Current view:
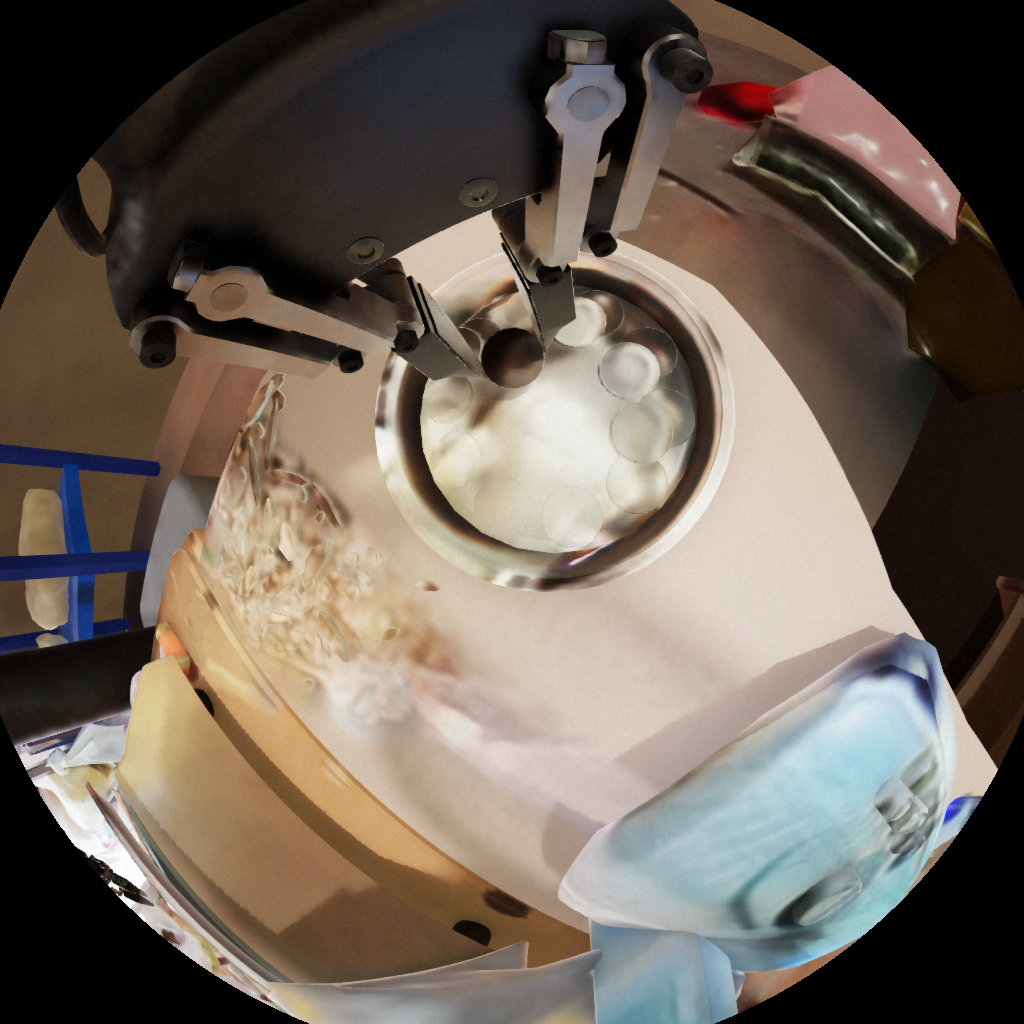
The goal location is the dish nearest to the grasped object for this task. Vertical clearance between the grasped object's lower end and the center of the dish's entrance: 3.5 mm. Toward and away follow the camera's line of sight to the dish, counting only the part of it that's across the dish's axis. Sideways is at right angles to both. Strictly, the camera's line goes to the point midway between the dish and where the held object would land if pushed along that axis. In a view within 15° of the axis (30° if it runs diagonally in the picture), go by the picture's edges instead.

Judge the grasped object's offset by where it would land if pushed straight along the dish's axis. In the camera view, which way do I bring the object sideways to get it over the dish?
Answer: To the right
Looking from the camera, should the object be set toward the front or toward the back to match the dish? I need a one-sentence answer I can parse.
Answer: It should be set toward the front.
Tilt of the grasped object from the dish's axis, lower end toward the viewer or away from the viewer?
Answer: Away
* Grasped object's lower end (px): [512, 358]
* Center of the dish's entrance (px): [541, 394]
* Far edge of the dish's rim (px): [468, 276]
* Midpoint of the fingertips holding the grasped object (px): [514, 360]
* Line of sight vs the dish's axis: 20.4 degrees
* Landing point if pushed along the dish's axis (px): [514, 361]
